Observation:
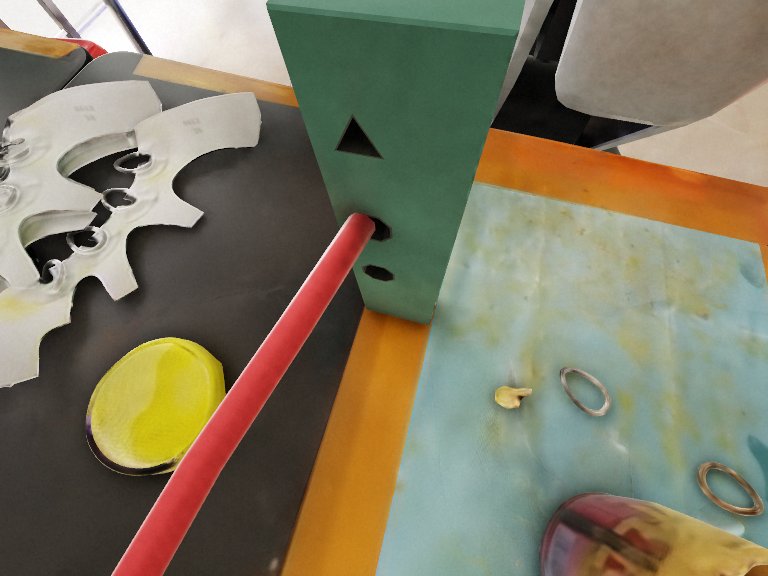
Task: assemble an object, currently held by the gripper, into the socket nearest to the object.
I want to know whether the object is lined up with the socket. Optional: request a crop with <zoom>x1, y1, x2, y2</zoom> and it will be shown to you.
<zoom>290, 180, 420, 310</zoom>
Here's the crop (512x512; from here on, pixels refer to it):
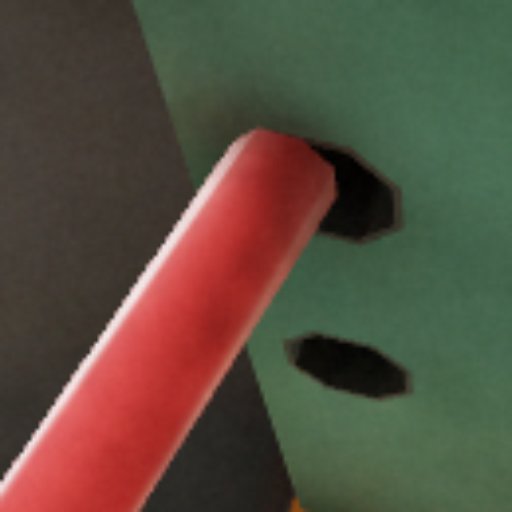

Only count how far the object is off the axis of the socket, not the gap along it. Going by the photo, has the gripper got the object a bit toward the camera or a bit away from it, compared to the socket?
A bit toward the camera, 4.1 mm.

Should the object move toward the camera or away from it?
away

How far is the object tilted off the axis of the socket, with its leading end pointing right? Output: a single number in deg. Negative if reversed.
8

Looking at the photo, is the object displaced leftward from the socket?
Yes

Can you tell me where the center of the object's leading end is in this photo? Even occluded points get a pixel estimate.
(288, 164)

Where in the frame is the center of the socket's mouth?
(319, 191)

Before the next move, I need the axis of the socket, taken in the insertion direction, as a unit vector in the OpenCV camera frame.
[0.27, -0.89, 0.35]

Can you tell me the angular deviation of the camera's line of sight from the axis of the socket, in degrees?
60°

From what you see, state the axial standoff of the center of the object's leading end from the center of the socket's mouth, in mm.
1.1 mm

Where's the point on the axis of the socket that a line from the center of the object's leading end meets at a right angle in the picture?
(315, 202)

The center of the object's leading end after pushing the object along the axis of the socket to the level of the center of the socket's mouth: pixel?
(292, 153)
